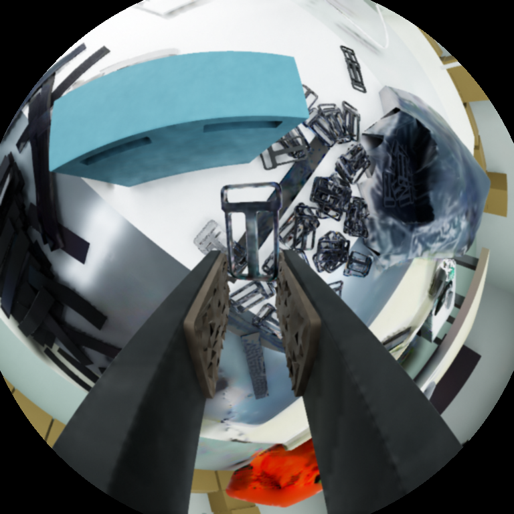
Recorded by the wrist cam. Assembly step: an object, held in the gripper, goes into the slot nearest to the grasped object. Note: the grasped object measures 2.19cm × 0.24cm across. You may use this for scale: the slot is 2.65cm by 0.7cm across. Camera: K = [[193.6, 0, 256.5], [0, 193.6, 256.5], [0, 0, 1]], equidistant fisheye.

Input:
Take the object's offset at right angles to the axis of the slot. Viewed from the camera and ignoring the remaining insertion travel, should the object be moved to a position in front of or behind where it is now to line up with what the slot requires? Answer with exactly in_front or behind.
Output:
in_front
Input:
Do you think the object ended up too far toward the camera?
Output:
No
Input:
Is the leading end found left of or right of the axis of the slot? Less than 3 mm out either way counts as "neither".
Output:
neither
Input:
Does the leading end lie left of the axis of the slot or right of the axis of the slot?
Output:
Left
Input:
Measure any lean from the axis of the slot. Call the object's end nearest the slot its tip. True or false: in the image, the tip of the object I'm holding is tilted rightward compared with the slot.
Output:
True
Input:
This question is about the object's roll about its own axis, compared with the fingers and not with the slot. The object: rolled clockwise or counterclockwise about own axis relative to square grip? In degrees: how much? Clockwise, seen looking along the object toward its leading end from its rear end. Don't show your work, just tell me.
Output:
Counterclockwise, 16°
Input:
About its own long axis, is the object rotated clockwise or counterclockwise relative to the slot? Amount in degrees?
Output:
Counterclockwise, 31°
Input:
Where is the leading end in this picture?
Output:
(249, 183)
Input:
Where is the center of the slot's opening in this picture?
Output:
(243, 125)
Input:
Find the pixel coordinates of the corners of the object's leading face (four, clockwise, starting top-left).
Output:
(220, 185), (279, 181), (280, 181), (223, 185)
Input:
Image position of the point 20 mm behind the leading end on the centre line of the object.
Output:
(252, 239)
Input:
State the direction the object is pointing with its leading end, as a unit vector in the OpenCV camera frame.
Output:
[-0.04, -0.95, -0.29]
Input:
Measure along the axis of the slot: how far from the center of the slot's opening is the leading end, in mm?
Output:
20.5 mm
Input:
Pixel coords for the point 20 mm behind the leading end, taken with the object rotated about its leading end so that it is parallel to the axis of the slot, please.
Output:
(257, 238)
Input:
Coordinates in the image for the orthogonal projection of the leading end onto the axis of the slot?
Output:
(251, 182)
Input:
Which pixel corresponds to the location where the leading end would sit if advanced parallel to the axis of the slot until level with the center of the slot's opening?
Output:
(241, 128)
